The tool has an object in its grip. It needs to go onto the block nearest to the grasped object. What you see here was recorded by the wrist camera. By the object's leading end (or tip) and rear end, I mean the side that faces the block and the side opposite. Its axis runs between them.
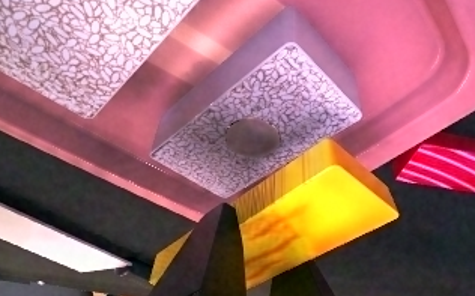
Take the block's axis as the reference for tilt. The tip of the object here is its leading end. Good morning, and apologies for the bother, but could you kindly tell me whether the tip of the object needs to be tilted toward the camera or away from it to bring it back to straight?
Toward
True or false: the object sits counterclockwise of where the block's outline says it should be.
True.
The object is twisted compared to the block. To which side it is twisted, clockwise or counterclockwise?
Counterclockwise
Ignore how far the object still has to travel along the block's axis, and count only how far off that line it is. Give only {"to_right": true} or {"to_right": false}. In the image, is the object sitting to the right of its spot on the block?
{"to_right": true}
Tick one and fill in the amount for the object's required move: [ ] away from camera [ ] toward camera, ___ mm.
Toward camera, 6 mm
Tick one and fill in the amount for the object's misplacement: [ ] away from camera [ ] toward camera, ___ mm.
Away from camera, 6 mm
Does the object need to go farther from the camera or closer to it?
Closer to the camera, by 6 mm.
